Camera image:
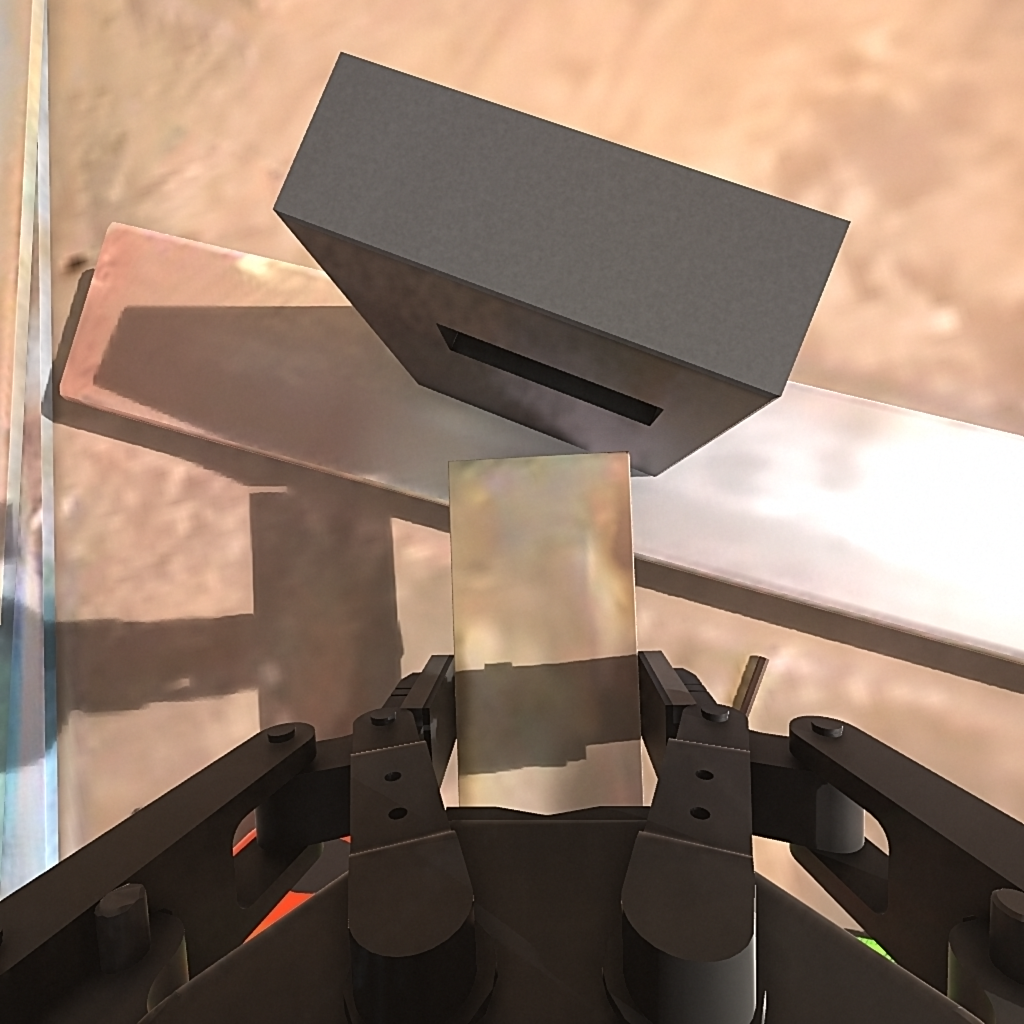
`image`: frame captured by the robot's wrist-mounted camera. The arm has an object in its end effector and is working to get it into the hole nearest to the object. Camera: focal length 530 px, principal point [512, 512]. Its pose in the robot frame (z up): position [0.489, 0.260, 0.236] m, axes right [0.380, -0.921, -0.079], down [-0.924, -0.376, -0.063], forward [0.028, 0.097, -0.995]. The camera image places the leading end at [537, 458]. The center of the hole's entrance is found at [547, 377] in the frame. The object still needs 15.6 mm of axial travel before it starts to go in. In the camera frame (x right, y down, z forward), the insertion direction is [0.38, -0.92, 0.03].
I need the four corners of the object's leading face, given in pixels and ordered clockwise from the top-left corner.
[447, 460], [629, 450], [623, 456], [454, 465]
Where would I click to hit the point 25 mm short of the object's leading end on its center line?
[542, 546]
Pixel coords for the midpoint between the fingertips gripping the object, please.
[546, 692]
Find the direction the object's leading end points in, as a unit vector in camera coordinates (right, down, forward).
[-0.05, -1.00, 0.03]
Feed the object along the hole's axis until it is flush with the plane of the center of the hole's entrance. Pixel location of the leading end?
[558, 408]
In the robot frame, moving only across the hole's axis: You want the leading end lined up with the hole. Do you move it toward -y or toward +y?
+y
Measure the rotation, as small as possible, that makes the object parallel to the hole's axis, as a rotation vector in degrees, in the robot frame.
[0, 2, -25]
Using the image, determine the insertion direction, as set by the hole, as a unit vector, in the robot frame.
[1.00, 0.00, 0.00]
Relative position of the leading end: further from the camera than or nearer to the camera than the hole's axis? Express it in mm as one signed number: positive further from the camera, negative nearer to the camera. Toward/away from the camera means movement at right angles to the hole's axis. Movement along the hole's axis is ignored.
24
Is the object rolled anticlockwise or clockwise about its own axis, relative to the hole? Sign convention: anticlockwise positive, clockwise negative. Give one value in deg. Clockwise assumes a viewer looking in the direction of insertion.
-1
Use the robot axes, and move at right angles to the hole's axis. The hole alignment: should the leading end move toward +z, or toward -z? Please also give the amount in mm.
25 mm +z
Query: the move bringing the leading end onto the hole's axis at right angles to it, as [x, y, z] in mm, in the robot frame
[0.0, 3.0, 24.9]
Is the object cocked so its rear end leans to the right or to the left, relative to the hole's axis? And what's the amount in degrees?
25° right
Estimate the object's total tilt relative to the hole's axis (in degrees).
25
